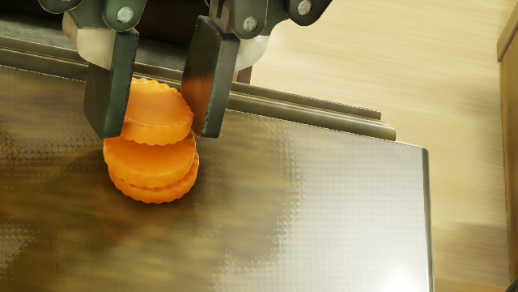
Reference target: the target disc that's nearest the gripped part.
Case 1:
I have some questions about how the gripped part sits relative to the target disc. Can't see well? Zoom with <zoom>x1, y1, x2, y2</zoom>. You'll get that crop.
<zoom>80, 40, 250, 210</zoom>
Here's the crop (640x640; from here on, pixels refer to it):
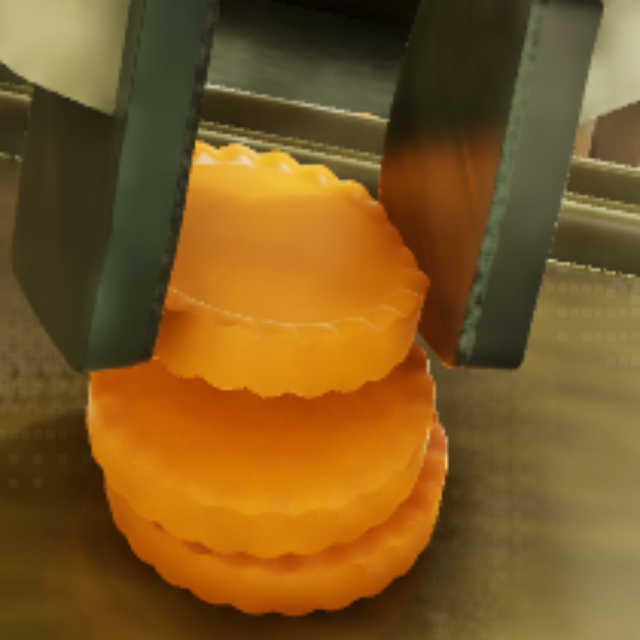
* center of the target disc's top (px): (265, 379)
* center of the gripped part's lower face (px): (244, 298)
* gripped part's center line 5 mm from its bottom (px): (255, 253)
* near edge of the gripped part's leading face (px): (234, 394)
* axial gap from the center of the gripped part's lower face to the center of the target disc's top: 7.4 mm
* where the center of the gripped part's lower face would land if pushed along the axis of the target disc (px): (237, 352)
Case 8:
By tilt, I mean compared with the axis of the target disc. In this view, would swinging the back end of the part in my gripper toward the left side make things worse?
No
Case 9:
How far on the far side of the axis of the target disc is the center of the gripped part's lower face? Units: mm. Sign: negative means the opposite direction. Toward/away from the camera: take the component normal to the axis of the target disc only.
2.9
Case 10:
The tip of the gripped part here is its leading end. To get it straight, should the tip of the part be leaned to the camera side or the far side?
Lean it 15° to the far side.
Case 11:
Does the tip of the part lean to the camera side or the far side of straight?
It leans to the camera side, by 15°.
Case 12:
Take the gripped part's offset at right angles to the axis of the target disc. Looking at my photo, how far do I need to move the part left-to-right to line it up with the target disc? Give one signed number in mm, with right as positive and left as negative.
+2.9 mm
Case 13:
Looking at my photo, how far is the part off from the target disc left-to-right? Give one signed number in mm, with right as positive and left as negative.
-2.9 mm
